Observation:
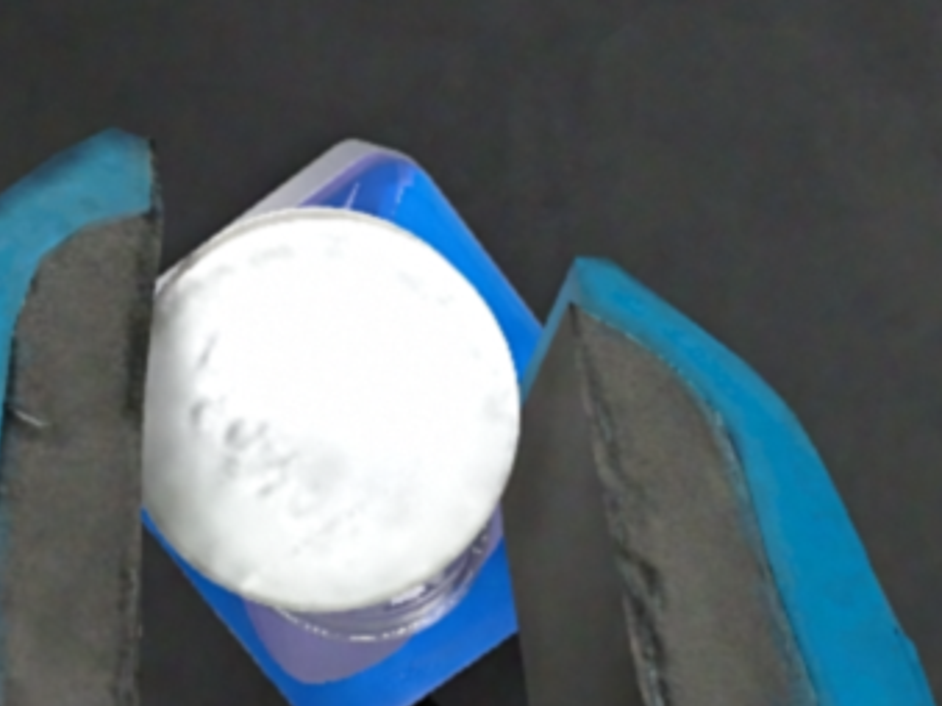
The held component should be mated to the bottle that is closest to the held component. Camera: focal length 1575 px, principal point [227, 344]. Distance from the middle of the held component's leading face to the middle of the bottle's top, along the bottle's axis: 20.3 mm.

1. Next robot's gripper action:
Swing the held component's rear end 2° toward the bottom of the picture, pivoting on its leading end. Shift the held component 6 mm to the right and 20 mm toward the bottom of the picture. Then slide it straight on.
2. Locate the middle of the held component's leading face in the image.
[313, 389]
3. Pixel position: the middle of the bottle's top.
[357, 519]
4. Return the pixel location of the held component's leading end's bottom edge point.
[311, 569]
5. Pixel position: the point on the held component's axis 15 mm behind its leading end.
[316, 408]
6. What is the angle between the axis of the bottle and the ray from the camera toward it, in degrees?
14
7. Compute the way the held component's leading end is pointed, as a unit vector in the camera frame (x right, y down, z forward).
[0.03, -0.10, 0.99]
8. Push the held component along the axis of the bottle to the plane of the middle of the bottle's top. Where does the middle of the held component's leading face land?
[310, 362]
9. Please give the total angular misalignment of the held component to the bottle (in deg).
2
